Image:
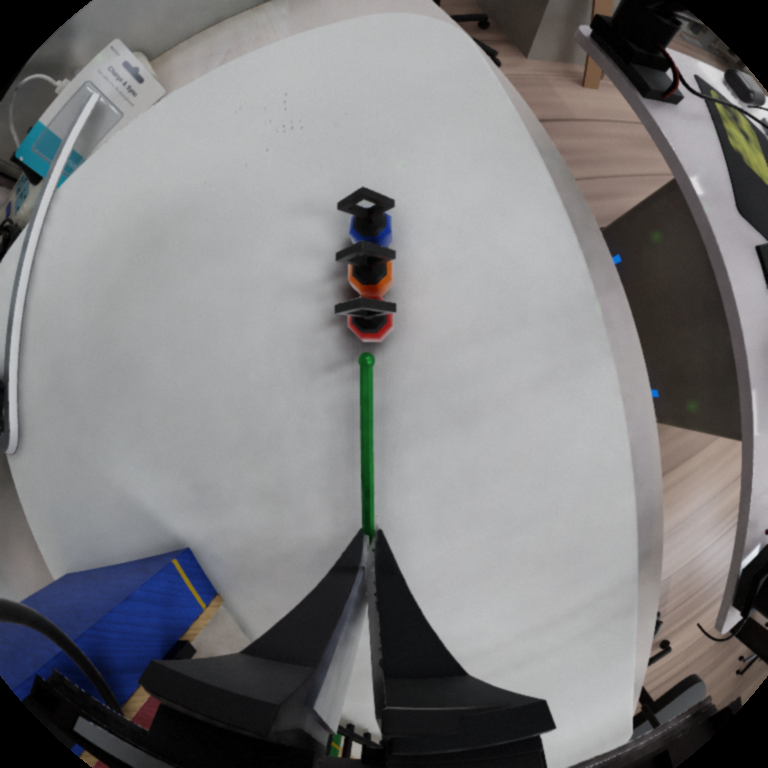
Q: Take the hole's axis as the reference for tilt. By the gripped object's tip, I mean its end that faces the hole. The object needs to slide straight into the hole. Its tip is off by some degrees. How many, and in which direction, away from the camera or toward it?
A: 3 degrees, away from the camera.

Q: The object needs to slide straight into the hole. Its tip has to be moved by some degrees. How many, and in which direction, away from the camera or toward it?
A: 3 degrees, toward the camera.

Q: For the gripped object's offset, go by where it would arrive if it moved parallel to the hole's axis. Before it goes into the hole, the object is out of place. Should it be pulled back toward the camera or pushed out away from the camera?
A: Pulled back

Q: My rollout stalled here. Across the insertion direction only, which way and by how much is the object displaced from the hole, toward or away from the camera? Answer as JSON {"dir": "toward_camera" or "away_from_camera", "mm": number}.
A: {"dir": "away_from_camera", "mm": 3.1}

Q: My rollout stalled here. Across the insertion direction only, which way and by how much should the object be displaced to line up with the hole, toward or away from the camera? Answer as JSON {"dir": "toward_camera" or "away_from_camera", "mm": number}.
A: {"dir": "toward_camera", "mm": 3.1}
